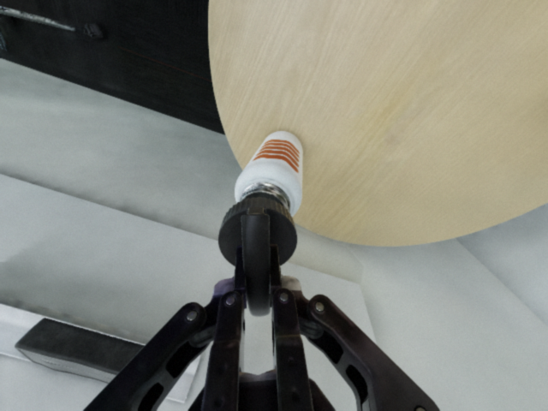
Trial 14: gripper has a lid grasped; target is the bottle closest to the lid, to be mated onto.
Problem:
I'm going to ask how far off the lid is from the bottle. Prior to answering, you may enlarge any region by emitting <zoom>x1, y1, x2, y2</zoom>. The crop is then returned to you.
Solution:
<zoom>140, 110, 350, 320</zoom>
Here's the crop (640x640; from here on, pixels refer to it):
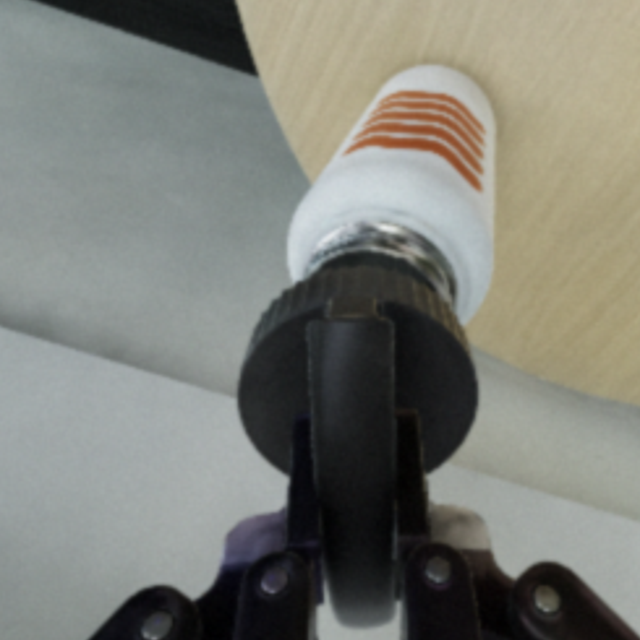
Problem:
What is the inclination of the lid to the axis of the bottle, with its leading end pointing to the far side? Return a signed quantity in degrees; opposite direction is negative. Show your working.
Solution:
Leading end at (360, 365)
50 mm back along its center line: (359, 483)
If it were straight, that would be at (318, 500)
The difference has a component of 23.0 px to the near side
At about 2.61 px/mm, that's 23.0 / 2.61 = 8.8 mm
Its back end leans asin(8.8 / 50) = 10° that way, so its leading end points to the far side
So: +10
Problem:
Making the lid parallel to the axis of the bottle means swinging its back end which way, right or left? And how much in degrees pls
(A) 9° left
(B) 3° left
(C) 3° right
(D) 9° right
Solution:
A
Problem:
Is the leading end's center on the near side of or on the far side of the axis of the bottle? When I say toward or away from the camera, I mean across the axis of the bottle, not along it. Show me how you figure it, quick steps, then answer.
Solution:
Leading end at (360, 365), bottle at (372, 312)
Gap along the axis ≈ 40.4 mm
Pushed straight on, it lands at (382, 294)
Its miss has a component of 20.2 px to the near side
Scale that way ≈ 2.14 px/mm
Offset = 20.2 / 2.14 = 9.4 mm
So: near side
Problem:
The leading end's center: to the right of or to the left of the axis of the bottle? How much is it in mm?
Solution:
1.5 mm right
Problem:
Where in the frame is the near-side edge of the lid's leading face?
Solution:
(388, 267)
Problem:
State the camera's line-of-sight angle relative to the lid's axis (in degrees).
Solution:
33
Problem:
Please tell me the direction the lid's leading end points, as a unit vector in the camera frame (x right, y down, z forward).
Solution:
[-0.07, -0.44, 0.90]
